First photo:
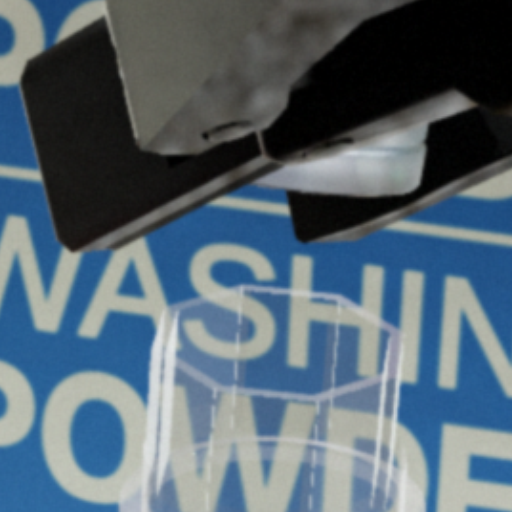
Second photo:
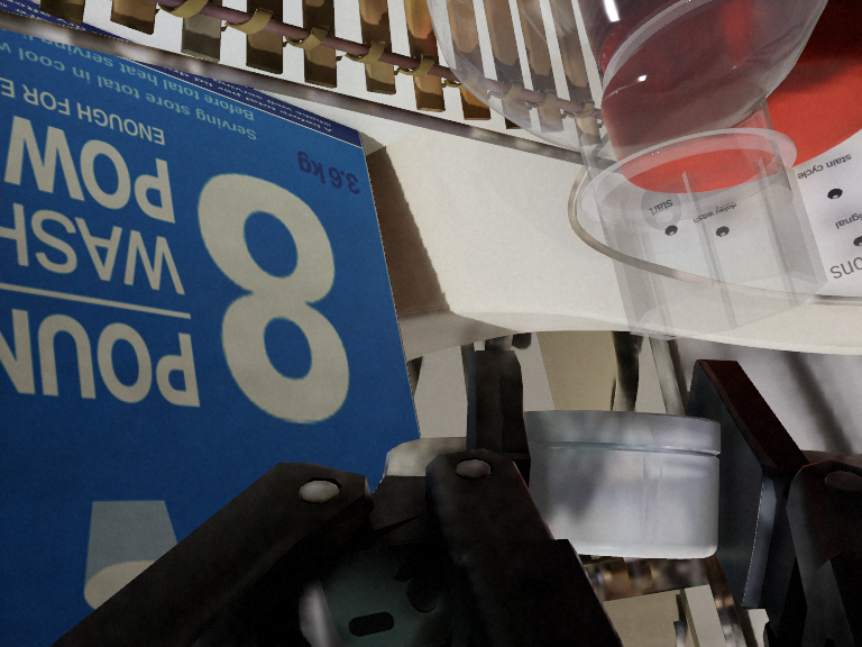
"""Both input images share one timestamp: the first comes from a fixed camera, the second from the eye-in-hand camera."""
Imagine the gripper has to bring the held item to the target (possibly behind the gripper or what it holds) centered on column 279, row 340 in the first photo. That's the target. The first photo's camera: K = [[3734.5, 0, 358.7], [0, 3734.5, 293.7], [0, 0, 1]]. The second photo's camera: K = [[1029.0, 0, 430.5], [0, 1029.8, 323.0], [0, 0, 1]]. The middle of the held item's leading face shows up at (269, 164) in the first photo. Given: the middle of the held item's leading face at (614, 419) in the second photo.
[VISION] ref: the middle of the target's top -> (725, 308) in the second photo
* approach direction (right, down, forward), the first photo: [-0.08, 0.90, 0.43]
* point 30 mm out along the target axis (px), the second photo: (786, 529)
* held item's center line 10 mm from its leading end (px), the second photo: (612, 486)
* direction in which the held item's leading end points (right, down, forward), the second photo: [0.05, -0.99, 0.16]
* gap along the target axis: 9 mm
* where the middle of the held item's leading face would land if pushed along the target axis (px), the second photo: (601, 363)
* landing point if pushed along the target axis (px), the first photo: (264, 240)
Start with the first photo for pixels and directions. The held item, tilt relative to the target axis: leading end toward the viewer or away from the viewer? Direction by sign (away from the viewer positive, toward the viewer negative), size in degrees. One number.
-15
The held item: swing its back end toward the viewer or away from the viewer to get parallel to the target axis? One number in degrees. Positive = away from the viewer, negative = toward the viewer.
-15
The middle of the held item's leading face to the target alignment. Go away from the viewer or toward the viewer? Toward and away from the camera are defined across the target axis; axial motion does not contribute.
toward
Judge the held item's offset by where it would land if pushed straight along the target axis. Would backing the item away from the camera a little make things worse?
Yes
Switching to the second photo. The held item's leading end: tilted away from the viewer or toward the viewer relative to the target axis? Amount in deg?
4° toward
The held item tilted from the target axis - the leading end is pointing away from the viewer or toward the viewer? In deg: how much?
4° toward
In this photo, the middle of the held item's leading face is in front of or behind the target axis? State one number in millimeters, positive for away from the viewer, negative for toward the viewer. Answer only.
15
